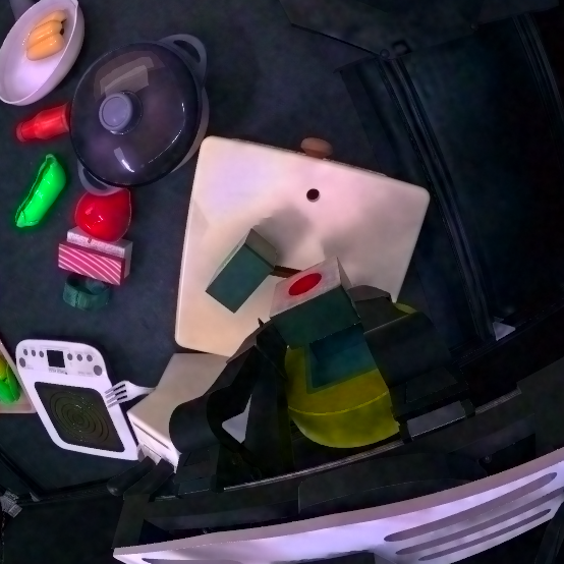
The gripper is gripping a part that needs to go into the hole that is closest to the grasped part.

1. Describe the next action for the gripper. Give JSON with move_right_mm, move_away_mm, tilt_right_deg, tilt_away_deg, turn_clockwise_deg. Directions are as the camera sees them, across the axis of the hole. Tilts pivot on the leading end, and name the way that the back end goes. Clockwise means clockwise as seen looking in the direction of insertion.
{"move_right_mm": 2.7, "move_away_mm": -15.8, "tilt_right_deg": 4, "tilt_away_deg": 1, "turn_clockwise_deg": -4}

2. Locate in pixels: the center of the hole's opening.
(346, 350)

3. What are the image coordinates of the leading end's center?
(324, 317)

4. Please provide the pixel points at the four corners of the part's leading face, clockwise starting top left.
(294, 313), (353, 286), (361, 322), (291, 351)

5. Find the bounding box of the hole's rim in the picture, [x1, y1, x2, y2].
[308, 315, 393, 389]

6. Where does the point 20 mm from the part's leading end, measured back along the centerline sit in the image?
(306, 286)

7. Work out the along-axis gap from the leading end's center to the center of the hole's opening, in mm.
13.6 mm

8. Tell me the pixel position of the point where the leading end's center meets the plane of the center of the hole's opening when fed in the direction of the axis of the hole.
(334, 337)

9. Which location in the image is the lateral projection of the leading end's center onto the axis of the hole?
(336, 328)

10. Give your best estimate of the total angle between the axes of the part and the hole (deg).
4°
